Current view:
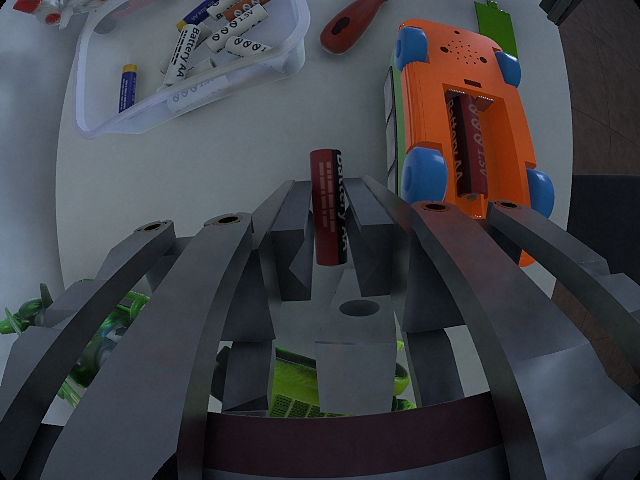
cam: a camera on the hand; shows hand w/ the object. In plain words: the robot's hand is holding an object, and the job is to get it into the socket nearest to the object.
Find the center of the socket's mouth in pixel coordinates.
(359, 307)

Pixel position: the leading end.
(332, 265)

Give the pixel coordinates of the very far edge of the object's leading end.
(332, 262)

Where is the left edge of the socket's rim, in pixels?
(339, 308)

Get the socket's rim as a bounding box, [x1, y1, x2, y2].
[339, 299, 379, 316]

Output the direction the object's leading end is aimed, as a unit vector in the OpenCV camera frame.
[0.06, 0.99, 0.10]

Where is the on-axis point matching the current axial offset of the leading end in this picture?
(358, 264)

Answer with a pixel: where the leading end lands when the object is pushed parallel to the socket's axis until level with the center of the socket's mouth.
(334, 308)

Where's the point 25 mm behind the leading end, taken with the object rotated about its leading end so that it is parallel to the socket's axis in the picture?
(329, 208)

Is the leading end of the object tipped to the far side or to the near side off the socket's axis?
Near side

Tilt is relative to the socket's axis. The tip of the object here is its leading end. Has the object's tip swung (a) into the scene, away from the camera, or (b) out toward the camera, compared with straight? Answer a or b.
b

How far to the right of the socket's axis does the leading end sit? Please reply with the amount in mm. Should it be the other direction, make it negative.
-12
